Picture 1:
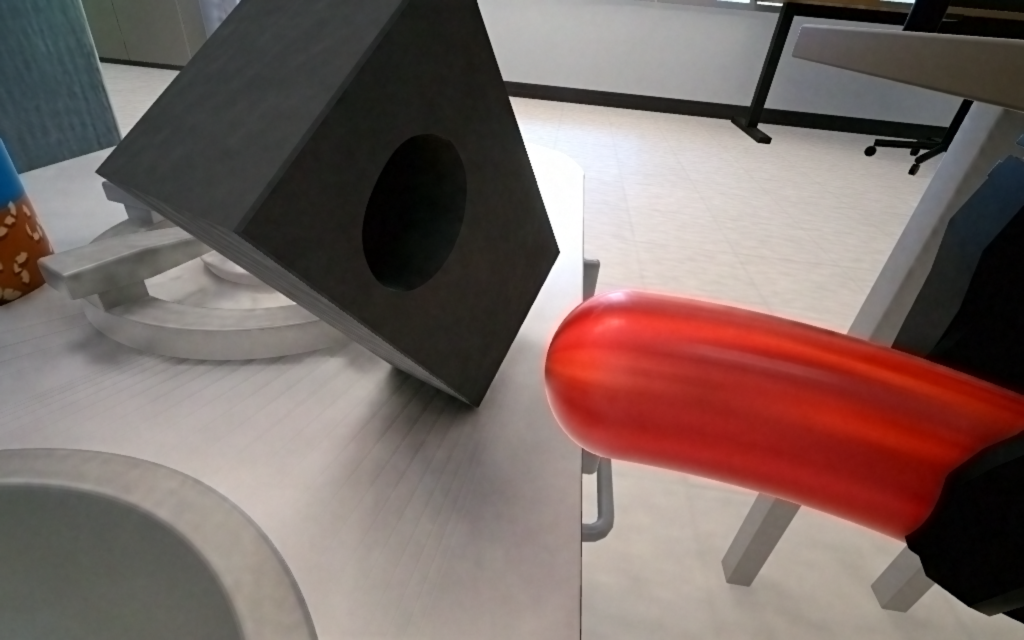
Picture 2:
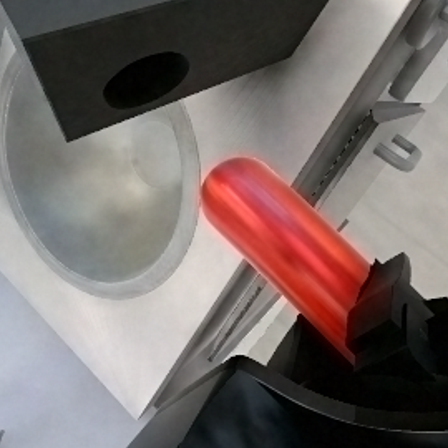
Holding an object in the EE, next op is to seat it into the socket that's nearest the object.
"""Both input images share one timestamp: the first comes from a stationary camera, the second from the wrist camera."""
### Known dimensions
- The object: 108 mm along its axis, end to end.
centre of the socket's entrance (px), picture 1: (421, 215)
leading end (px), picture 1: (550, 343)
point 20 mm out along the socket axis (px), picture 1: (519, 247)
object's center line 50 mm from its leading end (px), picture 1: (873, 468)
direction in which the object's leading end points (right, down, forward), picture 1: [-0.92, -0.36, 0.14]
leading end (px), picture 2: (212, 169)
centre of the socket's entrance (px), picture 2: (147, 82)
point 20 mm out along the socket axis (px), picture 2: (181, 141)
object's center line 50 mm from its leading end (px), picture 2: (325, 281)
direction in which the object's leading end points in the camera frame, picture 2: [-0.71, -0.70, 0.03]
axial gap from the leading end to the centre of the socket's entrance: 2.93 cm
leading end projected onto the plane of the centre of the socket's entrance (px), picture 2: (168, 91)
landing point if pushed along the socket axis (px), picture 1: (408, 285)

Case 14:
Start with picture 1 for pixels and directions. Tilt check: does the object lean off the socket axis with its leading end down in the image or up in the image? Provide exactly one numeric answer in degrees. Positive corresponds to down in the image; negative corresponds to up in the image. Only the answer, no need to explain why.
0

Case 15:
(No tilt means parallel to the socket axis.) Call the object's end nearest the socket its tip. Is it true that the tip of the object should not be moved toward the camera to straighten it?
Yes

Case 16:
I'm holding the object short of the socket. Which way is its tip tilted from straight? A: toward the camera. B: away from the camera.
A

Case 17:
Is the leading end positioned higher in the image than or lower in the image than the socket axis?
lower

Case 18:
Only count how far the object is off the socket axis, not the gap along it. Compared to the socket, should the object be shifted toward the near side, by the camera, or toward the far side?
Toward the near side, 3.4 mm.

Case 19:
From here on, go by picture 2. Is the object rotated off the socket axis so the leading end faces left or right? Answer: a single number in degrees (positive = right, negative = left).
-15

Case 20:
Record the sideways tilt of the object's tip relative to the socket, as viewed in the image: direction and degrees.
Left, 15°

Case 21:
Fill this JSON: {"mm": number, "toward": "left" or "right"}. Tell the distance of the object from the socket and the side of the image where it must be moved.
{"mm": 4.0, "toward": "left"}

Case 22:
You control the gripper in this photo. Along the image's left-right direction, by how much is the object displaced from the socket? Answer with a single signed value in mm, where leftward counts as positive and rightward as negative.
-4.0 mm
